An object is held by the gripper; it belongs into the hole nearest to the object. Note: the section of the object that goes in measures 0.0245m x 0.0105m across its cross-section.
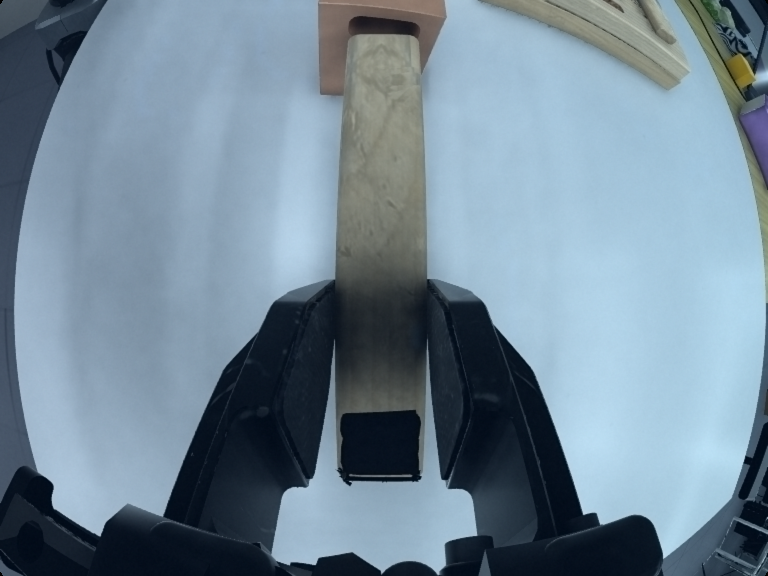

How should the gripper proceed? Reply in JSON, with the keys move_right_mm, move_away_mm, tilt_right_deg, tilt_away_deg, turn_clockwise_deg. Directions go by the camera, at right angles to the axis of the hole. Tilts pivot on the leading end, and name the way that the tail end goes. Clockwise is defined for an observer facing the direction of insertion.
{"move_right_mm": 0.1, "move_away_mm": 0.2, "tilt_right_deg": -1, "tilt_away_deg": 0, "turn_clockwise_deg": 8}
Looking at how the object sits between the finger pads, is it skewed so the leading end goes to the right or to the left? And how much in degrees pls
0°
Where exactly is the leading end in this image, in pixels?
(383, 42)
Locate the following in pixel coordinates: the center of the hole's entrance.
(384, 29)
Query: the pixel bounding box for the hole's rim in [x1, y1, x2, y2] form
[348, 16, 420, 43]
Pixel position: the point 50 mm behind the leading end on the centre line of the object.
(381, 164)
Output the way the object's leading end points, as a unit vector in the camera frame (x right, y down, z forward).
[0.01, -1.00, 0.05]
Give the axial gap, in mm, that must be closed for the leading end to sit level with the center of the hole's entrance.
7.7 mm
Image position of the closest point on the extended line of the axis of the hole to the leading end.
(383, 43)
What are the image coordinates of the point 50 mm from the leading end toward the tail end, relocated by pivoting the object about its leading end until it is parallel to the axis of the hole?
(378, 164)
